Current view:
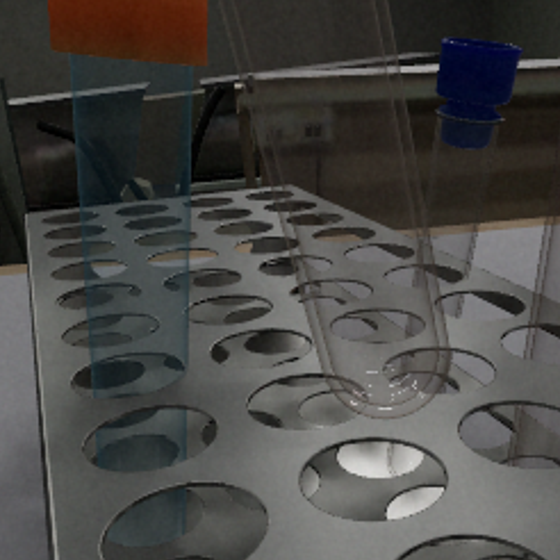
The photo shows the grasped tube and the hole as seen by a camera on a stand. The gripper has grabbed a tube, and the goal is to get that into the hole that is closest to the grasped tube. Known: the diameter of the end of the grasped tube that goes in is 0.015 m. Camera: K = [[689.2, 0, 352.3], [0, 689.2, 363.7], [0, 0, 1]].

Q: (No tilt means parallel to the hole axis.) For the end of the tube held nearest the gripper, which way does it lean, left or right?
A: left
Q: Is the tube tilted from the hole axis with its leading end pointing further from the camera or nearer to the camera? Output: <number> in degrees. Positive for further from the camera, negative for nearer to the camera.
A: 3
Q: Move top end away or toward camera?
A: away
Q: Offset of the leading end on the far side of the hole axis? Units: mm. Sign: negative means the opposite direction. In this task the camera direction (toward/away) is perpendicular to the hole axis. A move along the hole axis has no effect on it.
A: 0.7
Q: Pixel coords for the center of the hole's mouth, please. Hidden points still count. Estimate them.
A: (373, 476)
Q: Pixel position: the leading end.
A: (397, 408)
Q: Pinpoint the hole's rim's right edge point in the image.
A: (446, 475)
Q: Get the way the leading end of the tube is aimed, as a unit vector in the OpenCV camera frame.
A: [0.22, 0.86, 0.46]
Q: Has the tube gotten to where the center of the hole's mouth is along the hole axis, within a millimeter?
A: No
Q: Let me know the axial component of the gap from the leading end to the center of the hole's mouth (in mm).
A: 9.3
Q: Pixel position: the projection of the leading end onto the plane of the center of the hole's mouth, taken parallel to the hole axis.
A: (397, 472)
